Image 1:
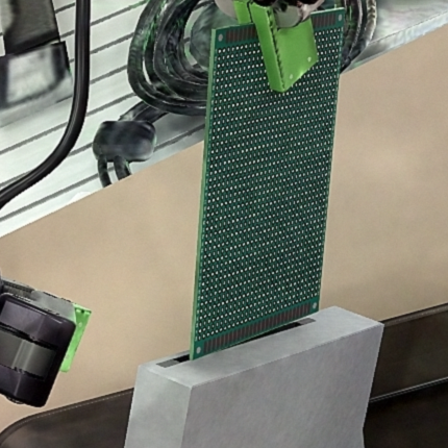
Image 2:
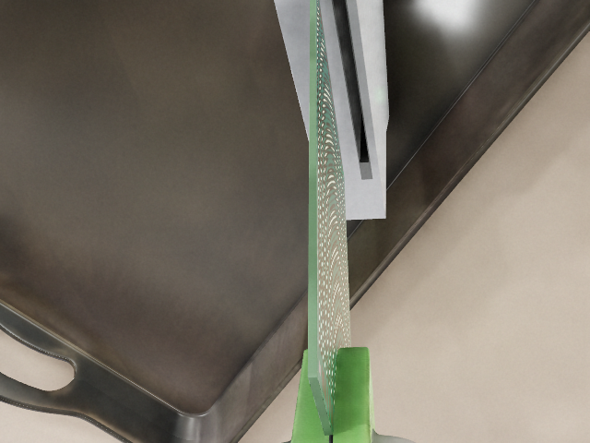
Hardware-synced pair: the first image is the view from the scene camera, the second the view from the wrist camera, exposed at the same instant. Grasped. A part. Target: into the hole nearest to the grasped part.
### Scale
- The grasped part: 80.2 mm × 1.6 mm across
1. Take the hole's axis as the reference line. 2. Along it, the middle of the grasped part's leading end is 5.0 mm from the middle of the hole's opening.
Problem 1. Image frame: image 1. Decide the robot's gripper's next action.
Tilt the part's back end 6 deg to the right, pivoting on its leading end. Shift the part 5.3 mm to the left and 4.1 mm away from the viewer. Then guide it straight in.
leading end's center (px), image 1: (256, 334)
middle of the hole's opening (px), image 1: (241, 341)
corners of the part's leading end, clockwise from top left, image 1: (188, 359), (315, 310), (318, 311), (192, 361)
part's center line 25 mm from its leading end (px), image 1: (261, 271)
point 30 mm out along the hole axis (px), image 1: (255, 266)
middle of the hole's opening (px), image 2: (351, 78)
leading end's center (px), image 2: (329, 89)
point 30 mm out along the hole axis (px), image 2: (348, 149)
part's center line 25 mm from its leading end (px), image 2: (330, 144)
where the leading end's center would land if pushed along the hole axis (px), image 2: (330, 78)
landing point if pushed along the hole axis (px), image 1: (254, 347)
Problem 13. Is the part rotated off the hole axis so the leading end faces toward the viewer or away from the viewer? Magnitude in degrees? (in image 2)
5 deg away
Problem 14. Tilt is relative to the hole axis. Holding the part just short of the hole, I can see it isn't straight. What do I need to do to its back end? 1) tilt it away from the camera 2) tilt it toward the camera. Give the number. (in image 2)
1
